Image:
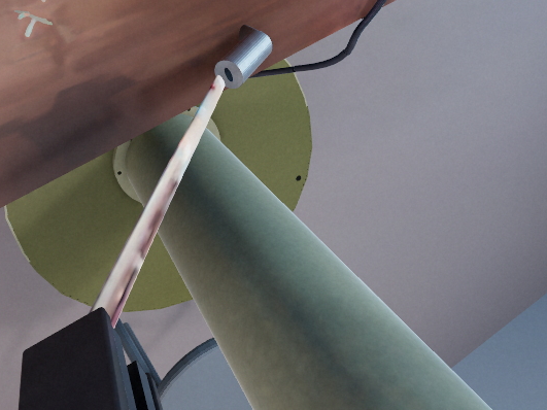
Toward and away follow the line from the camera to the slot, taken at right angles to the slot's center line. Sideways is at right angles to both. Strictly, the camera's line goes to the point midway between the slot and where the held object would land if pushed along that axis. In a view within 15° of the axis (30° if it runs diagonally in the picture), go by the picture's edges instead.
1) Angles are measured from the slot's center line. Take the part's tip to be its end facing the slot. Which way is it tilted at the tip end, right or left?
left
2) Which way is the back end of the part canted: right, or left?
It's canted right.
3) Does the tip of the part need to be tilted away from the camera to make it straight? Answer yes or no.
no
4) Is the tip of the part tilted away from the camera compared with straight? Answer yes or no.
yes
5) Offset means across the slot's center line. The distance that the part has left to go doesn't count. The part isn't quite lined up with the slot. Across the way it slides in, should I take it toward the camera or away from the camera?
away
